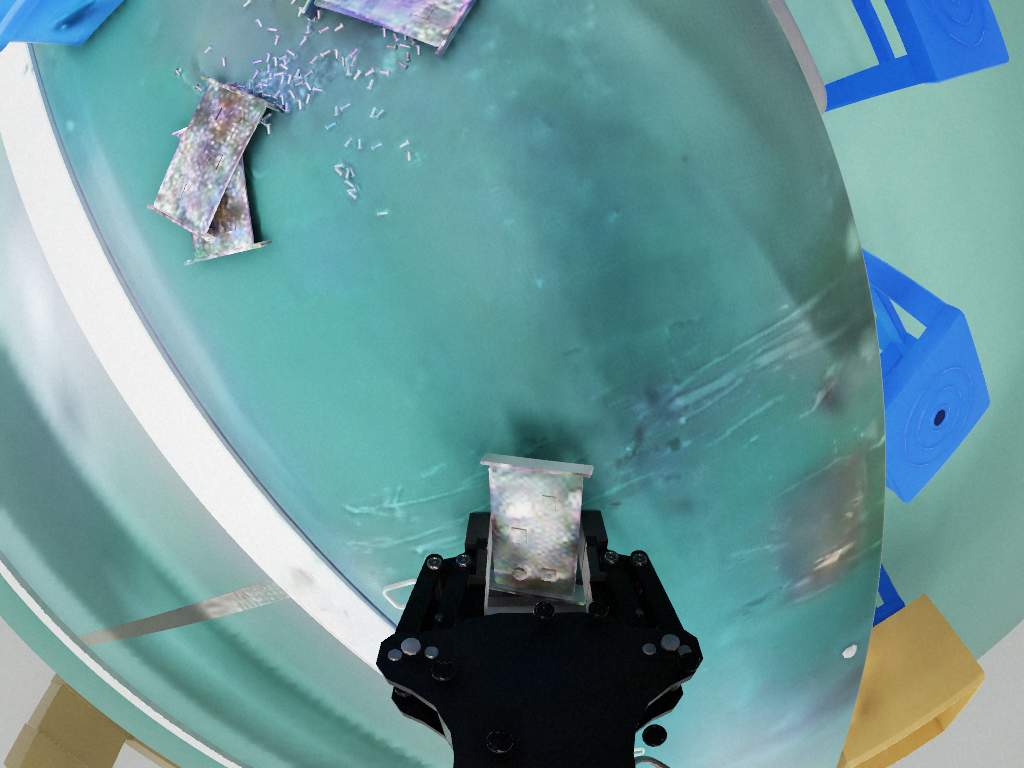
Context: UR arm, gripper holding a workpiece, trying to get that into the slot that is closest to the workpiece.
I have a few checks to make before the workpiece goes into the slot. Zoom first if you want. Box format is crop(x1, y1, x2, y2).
crop(440, 450, 640, 650)
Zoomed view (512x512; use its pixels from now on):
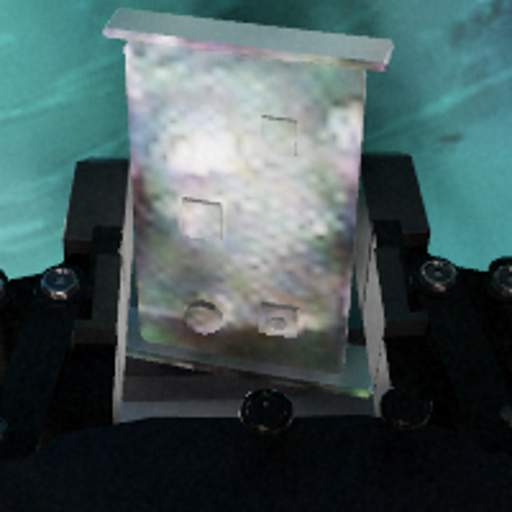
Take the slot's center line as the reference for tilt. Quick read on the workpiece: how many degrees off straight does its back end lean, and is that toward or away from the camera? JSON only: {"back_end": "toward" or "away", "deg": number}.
{"back_end": "away", "deg": 3.7}
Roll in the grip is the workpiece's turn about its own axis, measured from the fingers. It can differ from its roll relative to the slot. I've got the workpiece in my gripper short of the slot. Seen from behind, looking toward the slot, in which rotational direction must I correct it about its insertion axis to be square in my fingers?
Counter-clockwise
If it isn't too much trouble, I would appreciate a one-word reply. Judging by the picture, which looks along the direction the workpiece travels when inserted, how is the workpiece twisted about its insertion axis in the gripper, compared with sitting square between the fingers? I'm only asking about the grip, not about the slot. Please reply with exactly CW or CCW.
CW
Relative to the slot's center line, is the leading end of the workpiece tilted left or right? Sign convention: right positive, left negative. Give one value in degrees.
-1.3
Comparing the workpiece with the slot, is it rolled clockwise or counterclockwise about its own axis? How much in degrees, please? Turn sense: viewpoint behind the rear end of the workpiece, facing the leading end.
Clockwise, 16.2°
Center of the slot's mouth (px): [244, 366]
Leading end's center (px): [243, 356]
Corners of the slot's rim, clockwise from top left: [102, 338], [382, 327], [393, 390], [98, 402]
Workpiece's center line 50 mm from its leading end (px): [246, 113]
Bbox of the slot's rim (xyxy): [98, 327, 393, 402]
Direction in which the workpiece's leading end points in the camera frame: [0.02, 0.94, 0.34]
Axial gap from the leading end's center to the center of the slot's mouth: 3 mm
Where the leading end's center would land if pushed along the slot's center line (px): [243, 365]
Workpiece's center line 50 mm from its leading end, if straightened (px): [238, 126]
